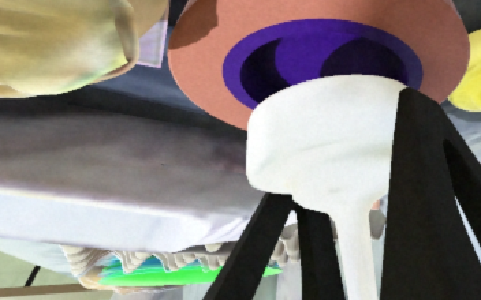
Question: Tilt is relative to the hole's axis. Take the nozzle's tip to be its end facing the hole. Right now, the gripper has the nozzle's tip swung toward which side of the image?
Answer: Left
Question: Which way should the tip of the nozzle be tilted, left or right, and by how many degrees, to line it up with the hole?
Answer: Right, 7 degrees
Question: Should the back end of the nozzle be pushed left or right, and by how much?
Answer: Left, 7°
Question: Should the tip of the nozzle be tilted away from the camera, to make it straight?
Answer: Yes
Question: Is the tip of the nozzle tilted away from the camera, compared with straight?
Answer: No
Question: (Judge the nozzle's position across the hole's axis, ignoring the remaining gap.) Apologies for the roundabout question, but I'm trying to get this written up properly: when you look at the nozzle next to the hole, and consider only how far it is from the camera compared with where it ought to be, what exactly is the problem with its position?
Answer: It's too far from the camera
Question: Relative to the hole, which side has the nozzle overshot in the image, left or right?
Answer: Right
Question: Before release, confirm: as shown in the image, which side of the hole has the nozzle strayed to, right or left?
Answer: Right
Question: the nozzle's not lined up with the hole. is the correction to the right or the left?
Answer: to the left
